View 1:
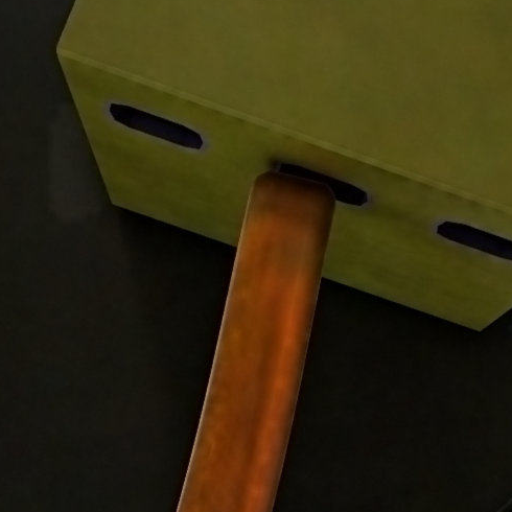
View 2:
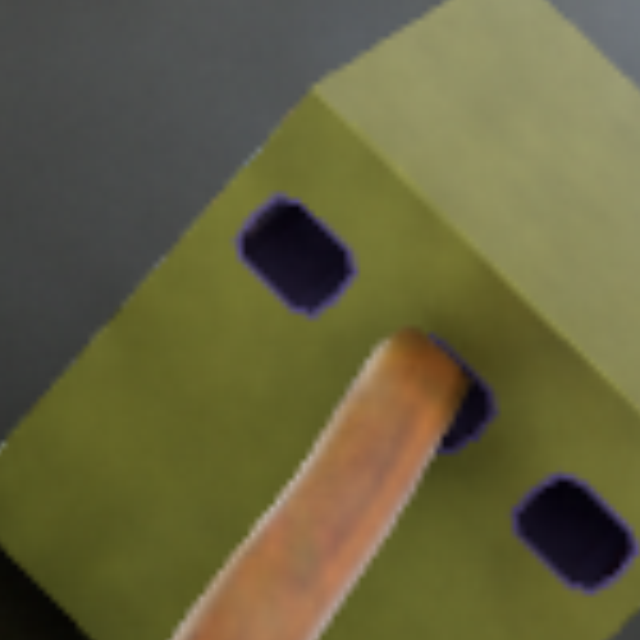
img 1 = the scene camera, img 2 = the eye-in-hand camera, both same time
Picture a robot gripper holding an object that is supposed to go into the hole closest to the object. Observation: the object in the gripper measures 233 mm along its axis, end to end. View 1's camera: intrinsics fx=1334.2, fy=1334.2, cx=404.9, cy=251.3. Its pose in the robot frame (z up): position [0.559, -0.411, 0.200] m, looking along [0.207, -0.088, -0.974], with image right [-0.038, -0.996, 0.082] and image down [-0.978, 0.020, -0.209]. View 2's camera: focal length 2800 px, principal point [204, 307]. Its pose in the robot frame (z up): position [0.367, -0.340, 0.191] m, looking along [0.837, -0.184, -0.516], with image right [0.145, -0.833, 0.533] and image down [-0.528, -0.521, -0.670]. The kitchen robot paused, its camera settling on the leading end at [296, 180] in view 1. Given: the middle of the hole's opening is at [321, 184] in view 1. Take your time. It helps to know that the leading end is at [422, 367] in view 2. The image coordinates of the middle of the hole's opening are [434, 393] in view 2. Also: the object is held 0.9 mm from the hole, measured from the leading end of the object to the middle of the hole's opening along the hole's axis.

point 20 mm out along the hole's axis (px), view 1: [262, 351]
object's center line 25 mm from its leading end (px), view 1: [245, 399]
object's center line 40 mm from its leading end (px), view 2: [307, 544]
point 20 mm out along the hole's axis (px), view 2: [358, 466]
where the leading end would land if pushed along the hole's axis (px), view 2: [425, 364]
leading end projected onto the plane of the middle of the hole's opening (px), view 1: [299, 173]
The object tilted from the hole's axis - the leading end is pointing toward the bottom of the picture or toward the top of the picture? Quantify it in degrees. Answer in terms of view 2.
up, 2°
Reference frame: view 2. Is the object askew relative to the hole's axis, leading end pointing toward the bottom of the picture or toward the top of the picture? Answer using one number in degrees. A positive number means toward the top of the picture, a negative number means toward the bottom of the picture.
2
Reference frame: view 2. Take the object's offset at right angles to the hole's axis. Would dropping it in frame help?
Yes
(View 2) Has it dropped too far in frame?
No
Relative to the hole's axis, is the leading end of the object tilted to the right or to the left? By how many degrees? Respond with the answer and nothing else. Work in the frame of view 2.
left, 7°
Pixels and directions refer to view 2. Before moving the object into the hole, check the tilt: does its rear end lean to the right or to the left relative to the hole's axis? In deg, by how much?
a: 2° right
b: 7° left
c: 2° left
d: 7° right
d
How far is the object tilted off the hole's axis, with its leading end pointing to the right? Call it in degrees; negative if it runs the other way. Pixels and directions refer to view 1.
-6
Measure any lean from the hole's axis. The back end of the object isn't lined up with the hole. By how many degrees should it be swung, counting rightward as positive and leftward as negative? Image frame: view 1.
-6°
